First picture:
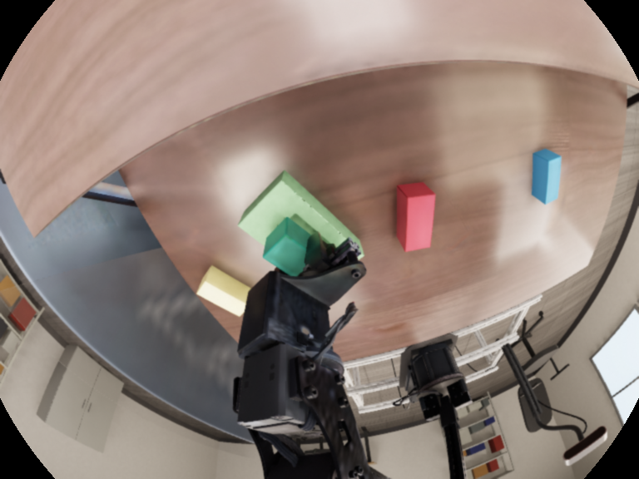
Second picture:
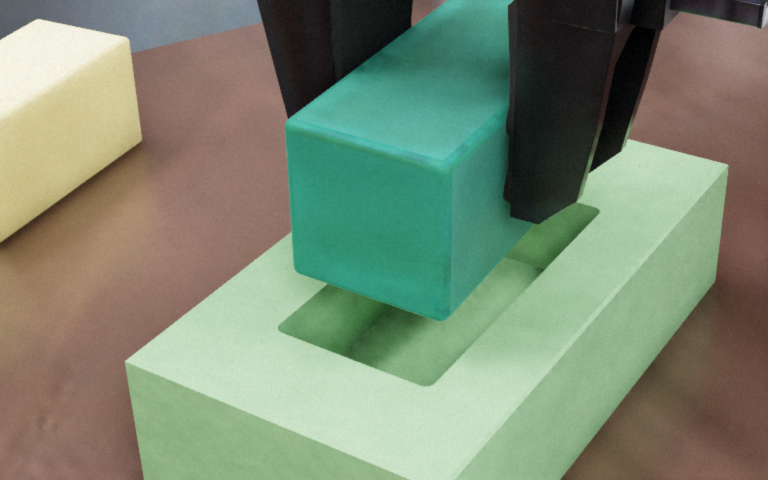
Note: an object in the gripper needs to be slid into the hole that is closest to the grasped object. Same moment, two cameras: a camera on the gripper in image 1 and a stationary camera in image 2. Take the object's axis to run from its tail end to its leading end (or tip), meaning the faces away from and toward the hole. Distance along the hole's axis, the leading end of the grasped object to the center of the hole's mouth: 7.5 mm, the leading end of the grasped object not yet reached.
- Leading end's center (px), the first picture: [302, 246]
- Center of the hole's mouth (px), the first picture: [308, 244]
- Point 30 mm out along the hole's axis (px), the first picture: [309, 264]
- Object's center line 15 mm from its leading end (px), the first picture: [302, 256]
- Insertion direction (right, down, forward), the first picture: [-0.05, -0.56, 0.83]
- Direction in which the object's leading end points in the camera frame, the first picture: [-0.07, -0.55, 0.83]
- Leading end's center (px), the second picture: [454, 212]
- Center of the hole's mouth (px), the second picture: [447, 266]
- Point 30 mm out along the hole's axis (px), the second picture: [446, 113]
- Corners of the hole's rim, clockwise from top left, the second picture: [272, 330], [462, 169], [603, 209], [429, 388]
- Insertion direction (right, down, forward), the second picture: [0.03, 0.84, 0.54]
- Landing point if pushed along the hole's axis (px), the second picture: [454, 248]
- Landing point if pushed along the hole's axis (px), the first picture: [302, 241]
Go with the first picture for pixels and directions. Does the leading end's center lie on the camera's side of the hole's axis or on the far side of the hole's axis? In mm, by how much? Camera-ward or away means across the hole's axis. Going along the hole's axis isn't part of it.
Camera's side, 3 mm
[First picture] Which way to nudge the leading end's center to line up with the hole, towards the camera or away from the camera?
Away
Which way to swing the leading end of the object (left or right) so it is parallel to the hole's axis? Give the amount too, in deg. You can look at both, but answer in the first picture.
Right, 1°
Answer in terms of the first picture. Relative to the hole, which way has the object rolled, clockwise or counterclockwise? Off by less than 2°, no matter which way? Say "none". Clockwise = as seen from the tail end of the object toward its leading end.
Counterclockwise
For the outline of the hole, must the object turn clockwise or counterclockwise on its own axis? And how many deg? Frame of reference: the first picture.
Clockwise, 2°
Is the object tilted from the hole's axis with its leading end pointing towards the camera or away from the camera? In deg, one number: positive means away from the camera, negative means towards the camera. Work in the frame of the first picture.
1
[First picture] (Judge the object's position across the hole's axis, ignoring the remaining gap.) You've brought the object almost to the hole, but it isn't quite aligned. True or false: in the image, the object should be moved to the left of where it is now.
False
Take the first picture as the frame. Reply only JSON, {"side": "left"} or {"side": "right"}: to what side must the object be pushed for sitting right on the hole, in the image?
{"side": "right"}
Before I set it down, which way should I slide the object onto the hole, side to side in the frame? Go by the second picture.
Left
